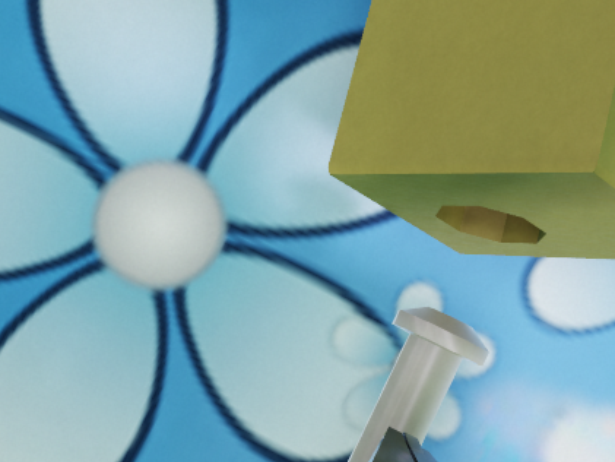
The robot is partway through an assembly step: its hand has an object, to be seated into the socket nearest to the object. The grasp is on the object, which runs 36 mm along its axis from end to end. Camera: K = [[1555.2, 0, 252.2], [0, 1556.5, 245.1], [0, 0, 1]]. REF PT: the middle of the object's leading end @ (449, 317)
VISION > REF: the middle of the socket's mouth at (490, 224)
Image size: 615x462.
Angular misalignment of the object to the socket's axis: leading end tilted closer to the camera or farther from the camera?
Closer
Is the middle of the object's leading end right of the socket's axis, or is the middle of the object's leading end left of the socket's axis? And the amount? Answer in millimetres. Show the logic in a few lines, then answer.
Leading end at (449, 317), socket at (490, 224)
Gap along the axis ≈ 7.3 mm
Pushed straight in, it lands at (470, 232)
Its miss has a component of 17.8 px left
Scale that way ≈ 12.59 px/mm
Offset = 17.8 / 12.59 = 1.4 mm
So: 1.4 mm left
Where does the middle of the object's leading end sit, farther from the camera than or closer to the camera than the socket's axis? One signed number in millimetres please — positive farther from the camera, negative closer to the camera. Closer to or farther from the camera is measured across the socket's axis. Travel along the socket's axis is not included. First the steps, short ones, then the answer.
Leading end at (449, 317), socket at (490, 224)
Gap along the axis ≈ 7.3 mm
Pushed straight in, it lands at (470, 232)
Its miss has a component of 11.7 px farther from the camera
Scale that way ≈ 3.43 px/mm
Offset = 11.7 / 3.43 = 3.4 mm
So: 3.4
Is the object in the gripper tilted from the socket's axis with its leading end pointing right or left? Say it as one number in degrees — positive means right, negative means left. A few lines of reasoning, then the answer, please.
Leading end at (449, 317)
10 mm back along its center line: (395, 429)
If it were straight, that would be at (420, 437)
The difference has a component of 26.6 px left
At about 12.69 px/mm, that's 26.6 / 12.69 = 2.1 mm
Its rear end leans asin(2.1 / 10) = 12° that way, so its leading end points right
So: 12
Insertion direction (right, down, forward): [0.26, -0.94, 0.23]
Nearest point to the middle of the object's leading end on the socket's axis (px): (469, 312)
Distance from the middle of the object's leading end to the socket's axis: 3.7 mm
